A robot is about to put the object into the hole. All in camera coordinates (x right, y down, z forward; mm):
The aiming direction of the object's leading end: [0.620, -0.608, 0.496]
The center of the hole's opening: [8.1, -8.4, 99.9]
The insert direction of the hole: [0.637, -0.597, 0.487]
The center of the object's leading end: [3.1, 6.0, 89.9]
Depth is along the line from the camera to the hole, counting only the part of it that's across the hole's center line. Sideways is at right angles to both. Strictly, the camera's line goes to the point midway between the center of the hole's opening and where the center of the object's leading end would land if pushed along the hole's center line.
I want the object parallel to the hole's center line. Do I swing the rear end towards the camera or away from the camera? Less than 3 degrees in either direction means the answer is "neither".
neither

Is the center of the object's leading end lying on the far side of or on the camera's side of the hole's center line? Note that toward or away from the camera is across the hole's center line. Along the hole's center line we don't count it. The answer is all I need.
camera's side

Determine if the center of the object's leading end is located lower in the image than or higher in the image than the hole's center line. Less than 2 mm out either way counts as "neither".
lower

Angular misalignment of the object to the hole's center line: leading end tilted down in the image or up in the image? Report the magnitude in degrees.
up, 1 degree
